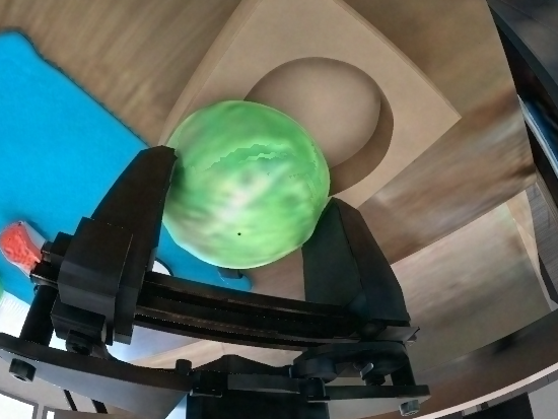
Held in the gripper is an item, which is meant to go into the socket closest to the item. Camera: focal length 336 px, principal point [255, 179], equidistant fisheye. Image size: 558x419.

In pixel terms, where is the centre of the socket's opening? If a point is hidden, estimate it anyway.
[313, 139]

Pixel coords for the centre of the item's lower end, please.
[241, 182]

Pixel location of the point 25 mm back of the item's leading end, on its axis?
[241, 230]

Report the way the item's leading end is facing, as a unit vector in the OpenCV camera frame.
[-0.04, -0.57, 0.82]

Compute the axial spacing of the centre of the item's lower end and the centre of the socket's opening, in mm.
11.4 mm

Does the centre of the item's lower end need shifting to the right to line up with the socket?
yes

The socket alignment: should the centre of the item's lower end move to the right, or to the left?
right

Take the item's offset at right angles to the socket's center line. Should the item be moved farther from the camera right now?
No

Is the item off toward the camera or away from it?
away

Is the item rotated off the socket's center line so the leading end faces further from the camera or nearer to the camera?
further
